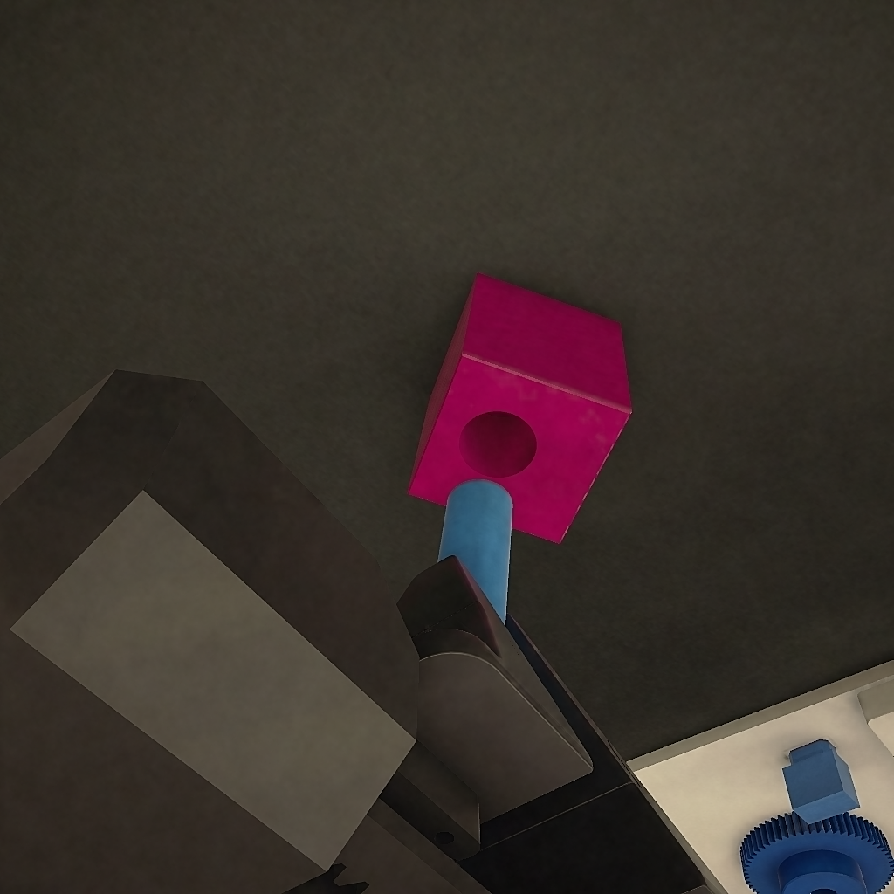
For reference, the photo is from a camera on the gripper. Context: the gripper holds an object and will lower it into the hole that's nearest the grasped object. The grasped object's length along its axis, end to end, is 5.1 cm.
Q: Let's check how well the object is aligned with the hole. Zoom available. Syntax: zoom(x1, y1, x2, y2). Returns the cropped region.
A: zoom(380, 360, 650, 630)
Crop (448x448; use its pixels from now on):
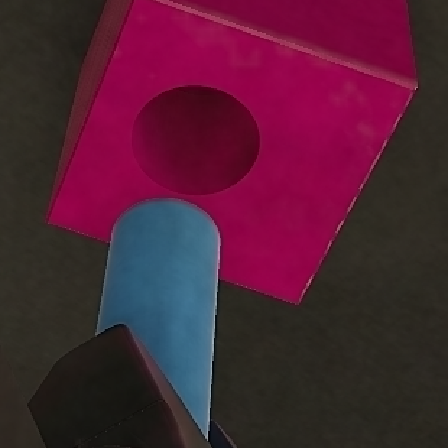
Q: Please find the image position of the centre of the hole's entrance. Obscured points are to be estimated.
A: (195, 141)
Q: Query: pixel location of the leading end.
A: (166, 238)
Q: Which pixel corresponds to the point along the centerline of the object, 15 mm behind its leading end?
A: (158, 306)
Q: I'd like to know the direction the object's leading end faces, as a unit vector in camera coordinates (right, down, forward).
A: [0.10, -0.58, 0.81]
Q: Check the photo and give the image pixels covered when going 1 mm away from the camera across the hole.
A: 5.2
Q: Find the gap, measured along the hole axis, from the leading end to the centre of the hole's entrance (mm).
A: 22
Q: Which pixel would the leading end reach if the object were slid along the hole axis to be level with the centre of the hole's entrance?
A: (176, 153)
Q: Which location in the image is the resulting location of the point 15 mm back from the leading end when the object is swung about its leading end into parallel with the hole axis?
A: (158, 305)
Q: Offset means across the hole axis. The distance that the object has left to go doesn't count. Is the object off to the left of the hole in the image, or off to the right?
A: It's off to the left.
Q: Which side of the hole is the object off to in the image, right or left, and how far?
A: Left, 3 mm
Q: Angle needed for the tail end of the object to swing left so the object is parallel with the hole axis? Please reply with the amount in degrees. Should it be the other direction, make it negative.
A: 0
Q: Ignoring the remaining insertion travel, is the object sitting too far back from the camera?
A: Yes.
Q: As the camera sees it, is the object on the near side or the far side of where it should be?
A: the far side
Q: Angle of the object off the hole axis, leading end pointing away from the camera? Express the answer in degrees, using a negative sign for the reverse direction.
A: -1
